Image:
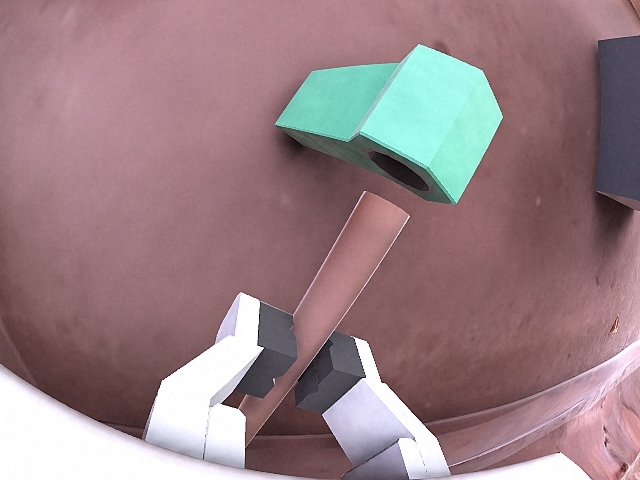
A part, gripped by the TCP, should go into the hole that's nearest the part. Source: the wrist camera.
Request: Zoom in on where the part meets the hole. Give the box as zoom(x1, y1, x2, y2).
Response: zoom(240, 60, 520, 340)
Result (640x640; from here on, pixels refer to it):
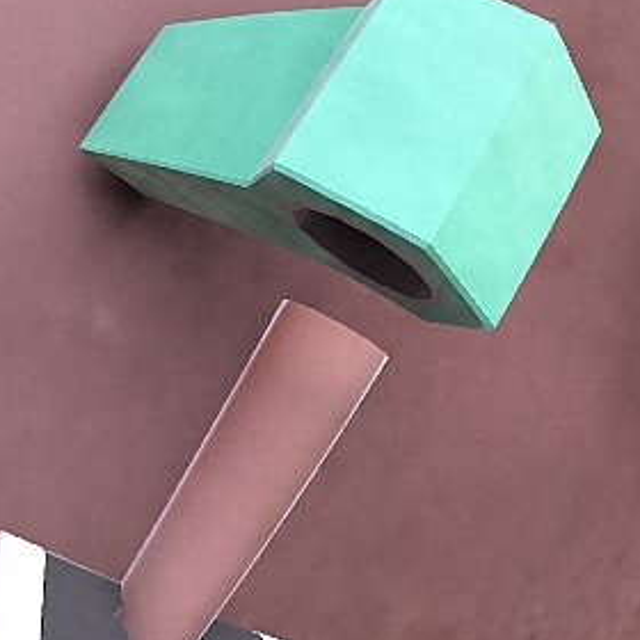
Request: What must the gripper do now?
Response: Swing the part's back end 4° left, pivoting on its leading end. Shift the part 0.0018 m left and 0.0030 m to the far side. Then slide it straight in.
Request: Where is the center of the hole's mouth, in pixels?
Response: (361, 254)
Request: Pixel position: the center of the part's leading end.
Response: (335, 328)
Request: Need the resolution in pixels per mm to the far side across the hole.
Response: 2.1
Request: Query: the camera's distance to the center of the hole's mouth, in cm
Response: 7.4 cm
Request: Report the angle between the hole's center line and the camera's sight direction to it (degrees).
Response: 77
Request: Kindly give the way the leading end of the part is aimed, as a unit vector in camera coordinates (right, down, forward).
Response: [0.48, -0.87, -0.11]
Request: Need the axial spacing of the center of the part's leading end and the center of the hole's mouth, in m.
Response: 0.0085
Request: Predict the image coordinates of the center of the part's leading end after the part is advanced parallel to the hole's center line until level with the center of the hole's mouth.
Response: (379, 258)
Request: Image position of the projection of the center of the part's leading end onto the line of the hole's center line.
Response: (319, 321)
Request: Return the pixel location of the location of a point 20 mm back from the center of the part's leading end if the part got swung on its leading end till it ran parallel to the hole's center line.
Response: (227, 495)
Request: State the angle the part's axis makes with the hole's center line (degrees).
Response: 4
